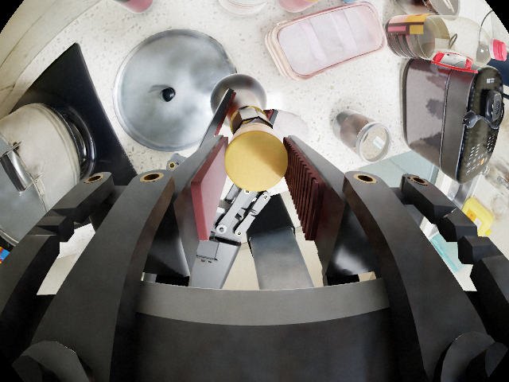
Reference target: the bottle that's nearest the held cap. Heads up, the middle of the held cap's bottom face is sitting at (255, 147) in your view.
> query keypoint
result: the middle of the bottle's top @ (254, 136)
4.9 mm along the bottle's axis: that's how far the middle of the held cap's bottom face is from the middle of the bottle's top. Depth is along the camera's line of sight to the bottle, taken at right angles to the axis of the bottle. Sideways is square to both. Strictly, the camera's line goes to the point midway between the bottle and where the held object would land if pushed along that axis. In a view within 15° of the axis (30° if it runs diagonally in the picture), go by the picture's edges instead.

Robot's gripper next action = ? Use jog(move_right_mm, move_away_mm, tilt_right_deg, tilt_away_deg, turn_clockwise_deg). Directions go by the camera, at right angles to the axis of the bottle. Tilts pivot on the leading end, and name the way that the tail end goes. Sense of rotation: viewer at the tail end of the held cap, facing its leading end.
jog(2.3, -5.6, 5, 10, 0)
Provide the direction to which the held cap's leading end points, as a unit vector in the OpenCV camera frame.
[0.00, -0.45, 0.89]
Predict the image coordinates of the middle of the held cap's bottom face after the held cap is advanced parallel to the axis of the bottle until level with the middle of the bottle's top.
(254, 144)
